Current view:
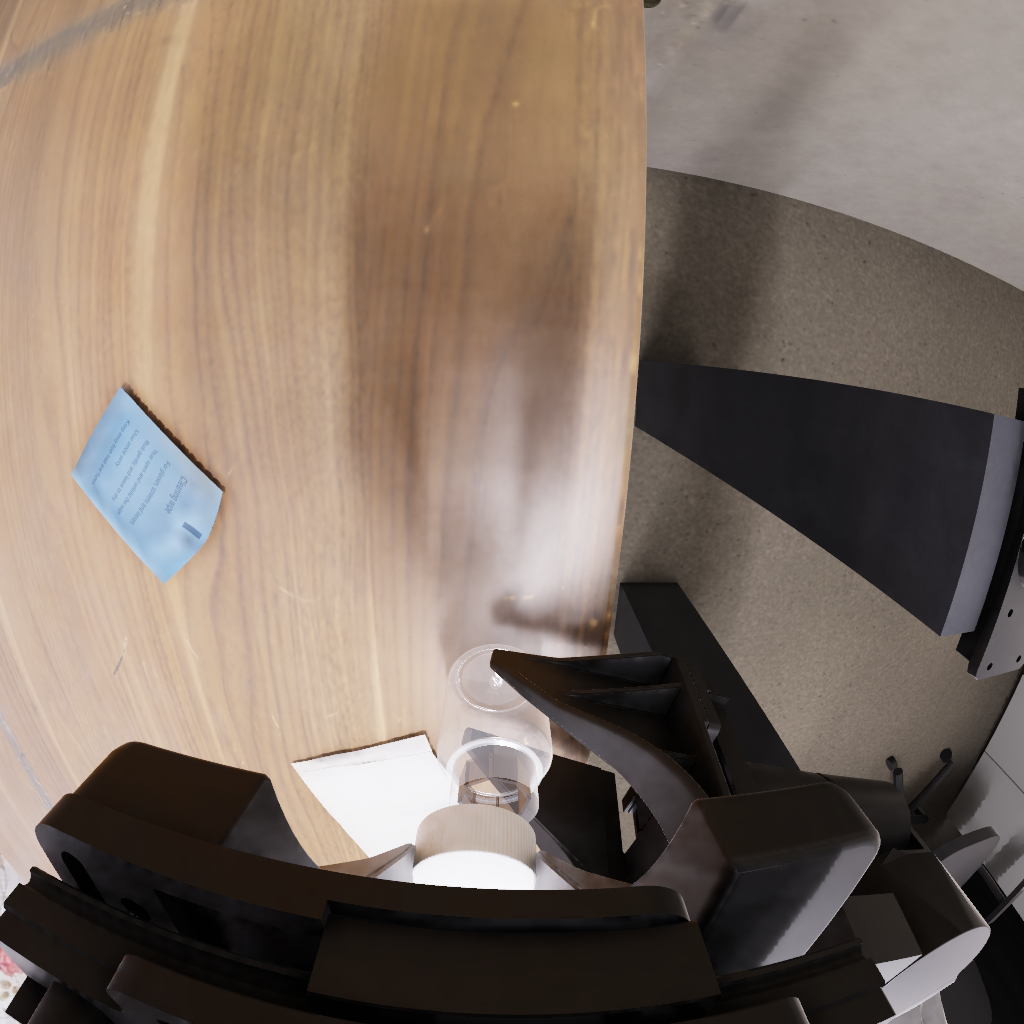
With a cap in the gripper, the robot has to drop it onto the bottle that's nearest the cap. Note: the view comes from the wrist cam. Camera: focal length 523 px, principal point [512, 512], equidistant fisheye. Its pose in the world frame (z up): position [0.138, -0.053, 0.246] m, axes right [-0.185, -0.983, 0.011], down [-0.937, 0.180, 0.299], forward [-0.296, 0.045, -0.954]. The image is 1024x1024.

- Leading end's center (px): [476, 839]
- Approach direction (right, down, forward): [-0.01, -0.30, 0.95]
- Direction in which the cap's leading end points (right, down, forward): [-0.01, -0.29, 0.96]
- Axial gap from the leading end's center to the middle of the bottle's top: 25.2 mm
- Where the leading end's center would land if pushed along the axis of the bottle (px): [479, 784]
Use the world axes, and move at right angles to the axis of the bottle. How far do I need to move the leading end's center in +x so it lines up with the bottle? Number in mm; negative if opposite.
-10.1
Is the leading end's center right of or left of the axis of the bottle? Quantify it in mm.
Left, 5.4 mm
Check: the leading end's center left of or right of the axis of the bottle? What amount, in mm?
Left, 5.4 mm
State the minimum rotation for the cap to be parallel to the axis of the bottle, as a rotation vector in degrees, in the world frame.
[0, 0, 0]
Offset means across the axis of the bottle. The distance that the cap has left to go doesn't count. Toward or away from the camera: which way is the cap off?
Toward the camera
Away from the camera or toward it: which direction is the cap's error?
Toward the camera.
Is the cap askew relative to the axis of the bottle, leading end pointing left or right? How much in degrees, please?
0°
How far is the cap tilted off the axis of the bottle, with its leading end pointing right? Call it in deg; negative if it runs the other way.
0
